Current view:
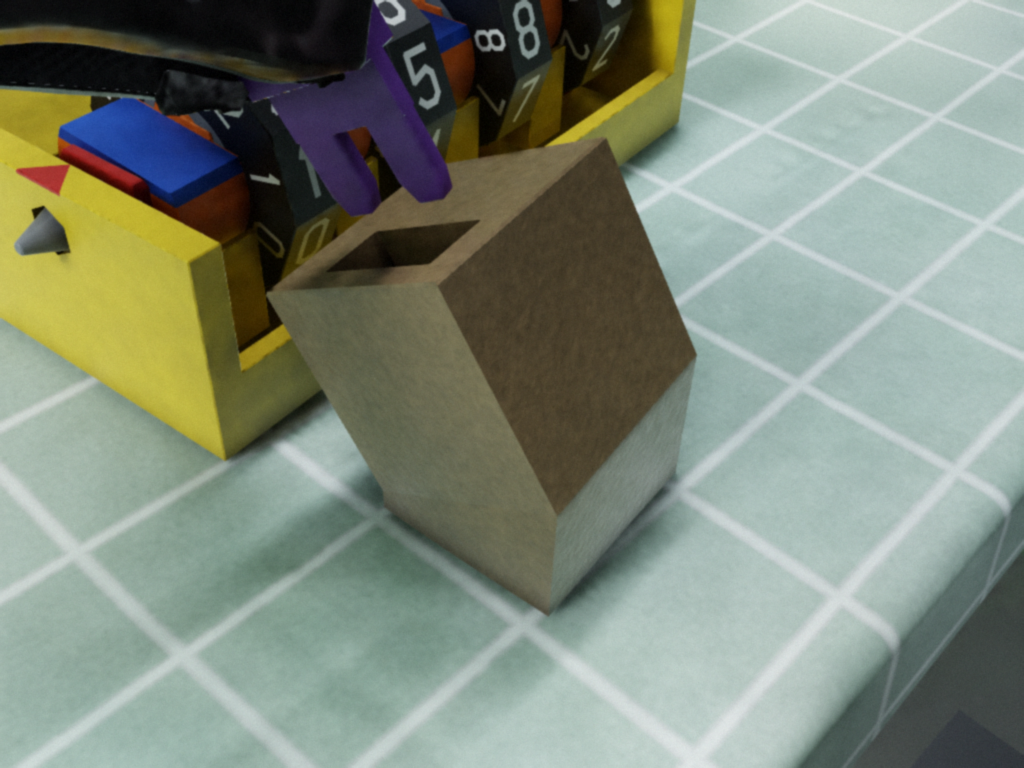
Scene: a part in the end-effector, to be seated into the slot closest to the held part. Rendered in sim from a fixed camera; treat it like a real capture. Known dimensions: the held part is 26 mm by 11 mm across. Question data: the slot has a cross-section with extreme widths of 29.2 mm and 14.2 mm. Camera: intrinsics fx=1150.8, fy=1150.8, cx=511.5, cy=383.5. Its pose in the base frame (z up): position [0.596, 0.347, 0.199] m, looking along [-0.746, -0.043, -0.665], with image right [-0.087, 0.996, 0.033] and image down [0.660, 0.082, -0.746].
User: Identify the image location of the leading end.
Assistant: (401, 204)
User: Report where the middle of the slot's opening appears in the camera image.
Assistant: (400, 246)
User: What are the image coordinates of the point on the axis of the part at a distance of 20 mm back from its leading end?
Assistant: (343, 107)
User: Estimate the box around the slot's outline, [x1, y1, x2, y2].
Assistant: [324, 219, 481, 272]
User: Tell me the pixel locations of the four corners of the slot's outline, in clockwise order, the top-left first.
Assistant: (324, 272), (376, 231), (481, 219), (429, 264)
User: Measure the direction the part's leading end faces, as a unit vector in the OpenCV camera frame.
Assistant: [0.44, 0.74, 0.51]
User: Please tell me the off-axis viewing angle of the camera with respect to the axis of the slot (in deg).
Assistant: 73°
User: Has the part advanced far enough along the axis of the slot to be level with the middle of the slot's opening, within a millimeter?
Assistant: no
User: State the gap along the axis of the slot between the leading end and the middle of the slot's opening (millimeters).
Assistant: 5.2 mm
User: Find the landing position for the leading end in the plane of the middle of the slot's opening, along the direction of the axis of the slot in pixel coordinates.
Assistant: (414, 229)
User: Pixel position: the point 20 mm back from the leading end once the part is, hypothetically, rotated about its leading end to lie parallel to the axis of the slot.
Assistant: (348, 101)
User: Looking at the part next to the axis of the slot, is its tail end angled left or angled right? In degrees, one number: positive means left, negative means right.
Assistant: 3
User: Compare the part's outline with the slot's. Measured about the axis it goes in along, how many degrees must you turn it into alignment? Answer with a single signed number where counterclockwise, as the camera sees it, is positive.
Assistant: -9 degrees
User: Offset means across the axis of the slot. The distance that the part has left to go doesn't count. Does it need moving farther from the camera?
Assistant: No.
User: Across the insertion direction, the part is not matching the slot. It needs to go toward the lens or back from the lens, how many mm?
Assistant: Toward the lens, 5.3 mm.
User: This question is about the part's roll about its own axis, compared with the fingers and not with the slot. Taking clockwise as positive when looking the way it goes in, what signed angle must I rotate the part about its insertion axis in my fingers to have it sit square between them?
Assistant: 9°
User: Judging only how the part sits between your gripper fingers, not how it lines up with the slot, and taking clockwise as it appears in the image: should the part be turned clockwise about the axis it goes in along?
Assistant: Yes
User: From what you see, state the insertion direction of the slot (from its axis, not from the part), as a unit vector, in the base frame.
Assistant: [0.18, 0.46, -0.87]
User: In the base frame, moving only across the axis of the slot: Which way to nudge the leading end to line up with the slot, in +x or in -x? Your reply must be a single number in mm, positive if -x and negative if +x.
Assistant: -6.2
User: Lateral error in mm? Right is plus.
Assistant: 3.5 mm
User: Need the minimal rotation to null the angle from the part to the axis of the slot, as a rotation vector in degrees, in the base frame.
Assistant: [-1, -5, -3]
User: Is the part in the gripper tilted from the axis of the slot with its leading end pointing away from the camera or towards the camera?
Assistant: away
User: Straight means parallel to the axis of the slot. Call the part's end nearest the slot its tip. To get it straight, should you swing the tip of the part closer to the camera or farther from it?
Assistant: closer
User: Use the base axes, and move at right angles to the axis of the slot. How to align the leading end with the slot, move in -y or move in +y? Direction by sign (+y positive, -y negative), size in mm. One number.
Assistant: -1.5
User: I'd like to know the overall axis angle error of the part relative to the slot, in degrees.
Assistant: 6°
